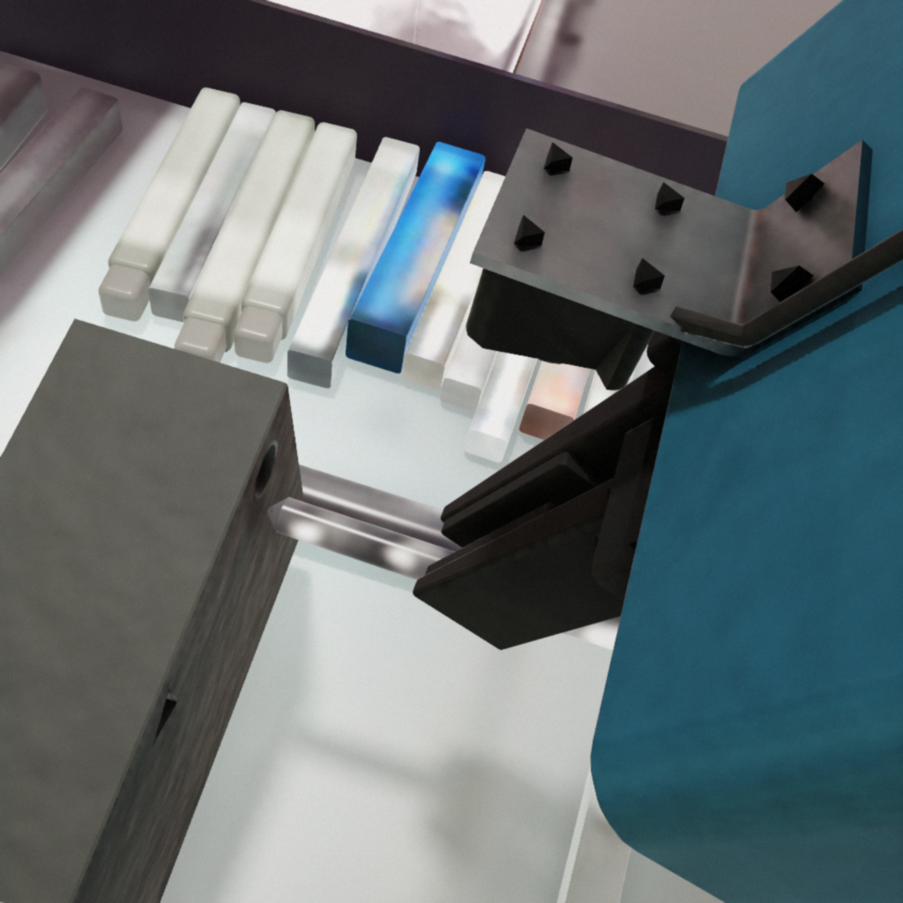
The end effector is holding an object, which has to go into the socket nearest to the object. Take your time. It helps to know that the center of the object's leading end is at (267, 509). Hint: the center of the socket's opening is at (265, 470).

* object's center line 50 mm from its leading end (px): (490, 584)
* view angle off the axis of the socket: 77.9°
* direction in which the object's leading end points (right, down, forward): [-0.95, -0.31, 0.06]
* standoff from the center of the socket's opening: 2 mm
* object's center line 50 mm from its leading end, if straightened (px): (491, 579)
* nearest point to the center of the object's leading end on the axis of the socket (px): (274, 473)
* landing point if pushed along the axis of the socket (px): (259, 507)

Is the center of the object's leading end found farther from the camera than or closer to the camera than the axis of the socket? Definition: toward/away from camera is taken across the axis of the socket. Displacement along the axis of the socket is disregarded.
farther

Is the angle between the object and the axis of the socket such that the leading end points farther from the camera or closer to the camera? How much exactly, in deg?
farther, 0.7°

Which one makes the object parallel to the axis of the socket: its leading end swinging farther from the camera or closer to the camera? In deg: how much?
closer, 0.7°

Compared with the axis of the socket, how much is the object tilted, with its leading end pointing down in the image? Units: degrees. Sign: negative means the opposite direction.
-1.2
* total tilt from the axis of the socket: 1.4°
